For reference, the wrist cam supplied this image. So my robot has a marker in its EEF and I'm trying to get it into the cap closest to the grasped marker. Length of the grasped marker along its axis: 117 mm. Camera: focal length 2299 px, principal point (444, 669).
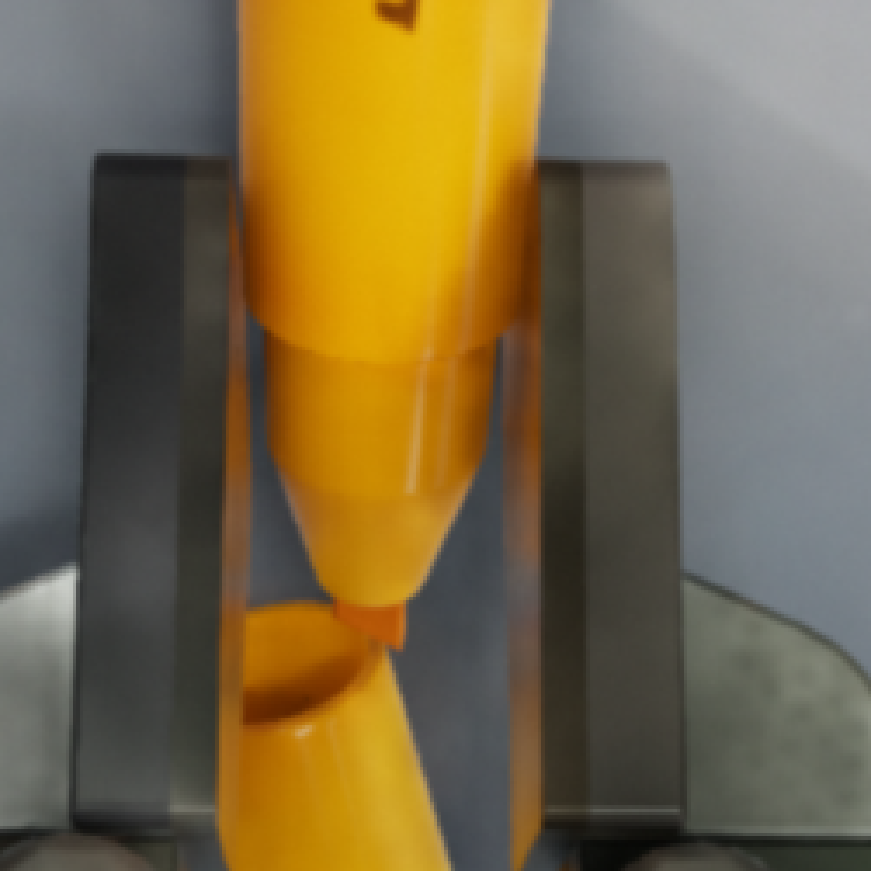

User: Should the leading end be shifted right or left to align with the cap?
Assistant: left
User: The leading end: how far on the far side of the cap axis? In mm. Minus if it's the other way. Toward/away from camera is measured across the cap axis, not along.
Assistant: -3.8
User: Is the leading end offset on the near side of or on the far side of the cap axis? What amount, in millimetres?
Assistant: 3.8 mm to the near side
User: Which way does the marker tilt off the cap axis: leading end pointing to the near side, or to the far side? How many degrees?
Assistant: 6.1° to the far side
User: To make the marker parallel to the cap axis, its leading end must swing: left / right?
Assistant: right
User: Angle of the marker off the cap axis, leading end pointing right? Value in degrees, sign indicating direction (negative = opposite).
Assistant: -12.1
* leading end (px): (376, 639)
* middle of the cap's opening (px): (270, 665)
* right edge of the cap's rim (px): (367, 641)
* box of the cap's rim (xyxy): [174, 609, 368, 725]
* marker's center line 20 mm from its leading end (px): (387, 382)
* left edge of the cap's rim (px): (173, 689)
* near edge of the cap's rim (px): (282, 720)
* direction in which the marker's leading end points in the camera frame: [-0.05, 0.78, 0.62]
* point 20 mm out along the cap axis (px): (202, 411)
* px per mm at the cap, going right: 14.6
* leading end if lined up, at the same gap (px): (262, 636)
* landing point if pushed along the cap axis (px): (383, 668)
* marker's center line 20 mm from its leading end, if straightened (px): (315, 376)
